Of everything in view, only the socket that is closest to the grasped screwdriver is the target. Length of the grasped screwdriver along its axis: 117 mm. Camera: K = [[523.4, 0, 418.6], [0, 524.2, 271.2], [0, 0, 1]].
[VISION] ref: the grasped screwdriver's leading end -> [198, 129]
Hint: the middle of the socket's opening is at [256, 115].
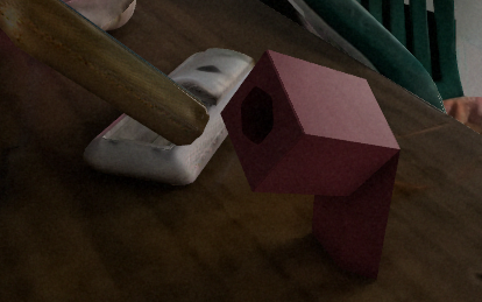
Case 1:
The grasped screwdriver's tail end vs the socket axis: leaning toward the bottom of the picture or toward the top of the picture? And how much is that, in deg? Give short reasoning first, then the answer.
Leading end at [198, 129]
30 mm back along its center line: [74, 46]
If it were straight, that would be at [63, 110]
The difference has a component of 66.2 px toward the top of the picture
At about 4.98 px/mm, that's 66.2 / 4.98 = 13.3 mm
Its tail end leans asin(13.3 / 30) = 26° that way, so its leading end points toward the bottom of the picture
Final answer: Up, 26°
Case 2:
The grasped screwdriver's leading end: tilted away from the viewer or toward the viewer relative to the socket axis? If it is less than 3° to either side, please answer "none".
Toward
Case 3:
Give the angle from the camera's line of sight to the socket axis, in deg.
55°
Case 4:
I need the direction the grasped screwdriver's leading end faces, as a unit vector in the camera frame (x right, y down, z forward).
[0.57, 0.39, 0.72]
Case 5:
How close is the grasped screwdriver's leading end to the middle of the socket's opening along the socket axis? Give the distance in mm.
17.7 mm
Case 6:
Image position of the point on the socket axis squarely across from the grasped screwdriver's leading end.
[196, 104]
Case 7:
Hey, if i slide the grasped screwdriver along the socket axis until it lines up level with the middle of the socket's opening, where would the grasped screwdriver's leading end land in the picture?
[258, 137]
